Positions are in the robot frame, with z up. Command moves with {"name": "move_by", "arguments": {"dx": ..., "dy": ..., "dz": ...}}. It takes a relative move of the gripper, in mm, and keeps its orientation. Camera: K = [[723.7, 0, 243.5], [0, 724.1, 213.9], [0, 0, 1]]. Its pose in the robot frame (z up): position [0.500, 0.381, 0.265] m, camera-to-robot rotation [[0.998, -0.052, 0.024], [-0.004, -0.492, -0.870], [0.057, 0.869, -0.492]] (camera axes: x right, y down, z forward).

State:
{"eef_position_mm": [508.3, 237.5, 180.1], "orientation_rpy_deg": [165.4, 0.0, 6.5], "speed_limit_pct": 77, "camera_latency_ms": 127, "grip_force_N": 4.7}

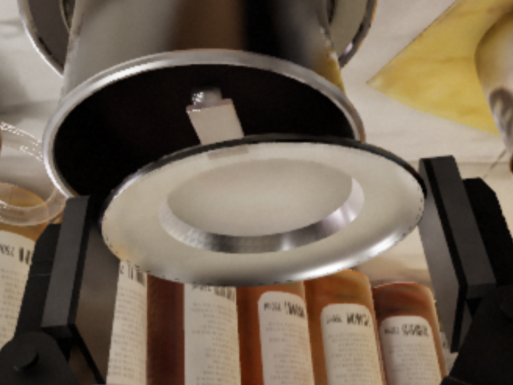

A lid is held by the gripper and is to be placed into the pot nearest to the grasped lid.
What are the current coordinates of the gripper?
[508.3, 237.5, 180.1]
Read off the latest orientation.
[165.4, 0.0, 6.5]
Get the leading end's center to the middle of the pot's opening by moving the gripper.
{"name": "move_by", "arguments": {"dx": -11.9, "dy": -1.1, "dz": -8.0}}
